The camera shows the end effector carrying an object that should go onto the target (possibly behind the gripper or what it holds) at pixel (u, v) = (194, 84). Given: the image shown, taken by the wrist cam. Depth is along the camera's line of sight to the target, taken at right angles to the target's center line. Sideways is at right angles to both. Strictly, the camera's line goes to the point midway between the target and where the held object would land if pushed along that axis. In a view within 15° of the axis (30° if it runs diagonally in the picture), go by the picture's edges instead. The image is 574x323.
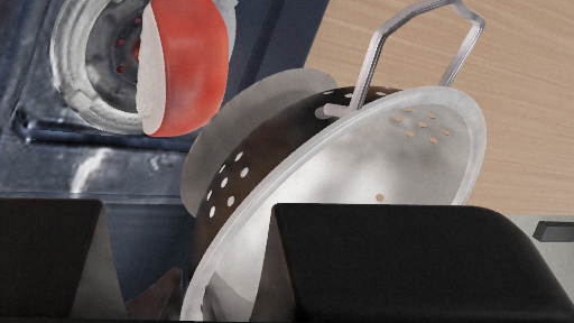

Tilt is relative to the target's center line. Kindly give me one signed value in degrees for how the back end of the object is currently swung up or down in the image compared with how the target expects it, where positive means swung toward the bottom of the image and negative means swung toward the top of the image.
+7.2°
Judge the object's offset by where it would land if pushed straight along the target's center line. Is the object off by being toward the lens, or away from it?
Away from the lens, 5.5 mm.
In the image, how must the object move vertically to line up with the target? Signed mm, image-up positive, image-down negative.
+0.8 mm
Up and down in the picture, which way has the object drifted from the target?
Down
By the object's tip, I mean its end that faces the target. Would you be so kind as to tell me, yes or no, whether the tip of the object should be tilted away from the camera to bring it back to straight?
Yes
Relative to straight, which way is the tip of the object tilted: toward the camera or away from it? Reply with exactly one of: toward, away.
toward
